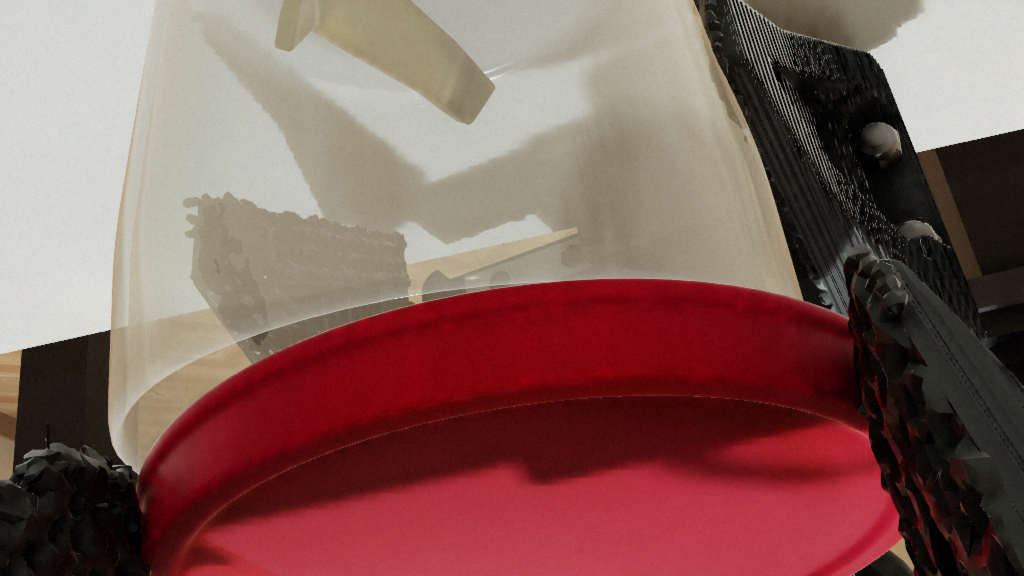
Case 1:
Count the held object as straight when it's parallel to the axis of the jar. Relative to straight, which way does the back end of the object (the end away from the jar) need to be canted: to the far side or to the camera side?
Far side
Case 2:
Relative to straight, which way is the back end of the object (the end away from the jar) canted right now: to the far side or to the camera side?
Camera side
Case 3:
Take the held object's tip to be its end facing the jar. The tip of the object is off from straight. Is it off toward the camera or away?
away
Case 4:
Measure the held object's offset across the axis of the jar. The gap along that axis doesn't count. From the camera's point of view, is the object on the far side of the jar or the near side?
The far side
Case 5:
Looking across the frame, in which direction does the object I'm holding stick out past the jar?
To the right.
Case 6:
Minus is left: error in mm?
6.8 mm
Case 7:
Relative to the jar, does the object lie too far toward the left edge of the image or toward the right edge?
It lies too far toward the right edge.
